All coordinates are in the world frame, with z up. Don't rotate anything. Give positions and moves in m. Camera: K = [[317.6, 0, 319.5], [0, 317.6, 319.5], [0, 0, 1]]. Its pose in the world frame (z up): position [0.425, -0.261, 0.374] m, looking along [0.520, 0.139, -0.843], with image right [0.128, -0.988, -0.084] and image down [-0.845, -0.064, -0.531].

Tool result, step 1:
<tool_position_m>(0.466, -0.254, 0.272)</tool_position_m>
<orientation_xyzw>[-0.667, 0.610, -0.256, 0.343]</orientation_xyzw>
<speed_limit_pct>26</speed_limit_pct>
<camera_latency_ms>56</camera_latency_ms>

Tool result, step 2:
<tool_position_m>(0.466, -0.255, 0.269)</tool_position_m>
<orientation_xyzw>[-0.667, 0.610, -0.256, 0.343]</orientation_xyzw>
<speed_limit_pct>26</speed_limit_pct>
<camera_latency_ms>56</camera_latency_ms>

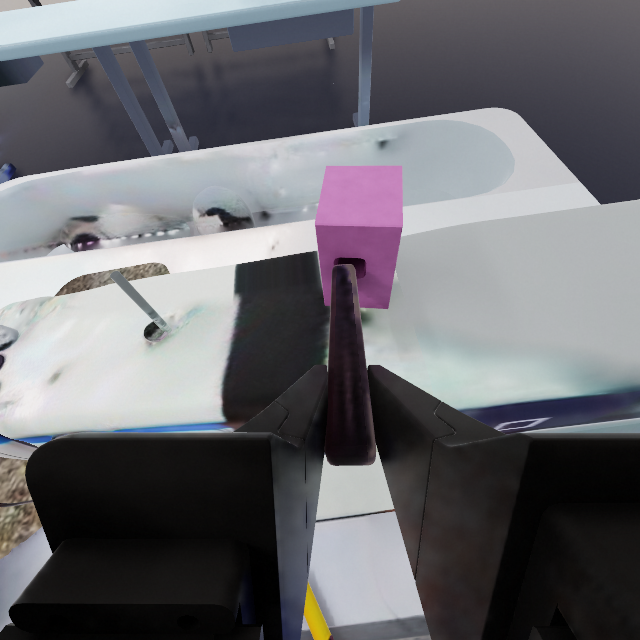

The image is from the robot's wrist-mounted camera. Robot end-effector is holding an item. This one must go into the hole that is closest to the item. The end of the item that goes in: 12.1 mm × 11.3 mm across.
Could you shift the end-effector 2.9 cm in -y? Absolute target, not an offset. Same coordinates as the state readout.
(0.466, -0.284, 0.269)
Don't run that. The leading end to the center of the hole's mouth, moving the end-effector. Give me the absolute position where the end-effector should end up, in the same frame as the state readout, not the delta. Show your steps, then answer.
Now at (0.466, -0.255, 0.269)
Move by (0.002, -0.003, 0.000)
x: 0.466 + 0.002 = 0.468
y: -0.255 - 0.003 = -0.258
z: 0.269 + 0.000 = 0.269
Final answer: (0.468, -0.258, 0.269)
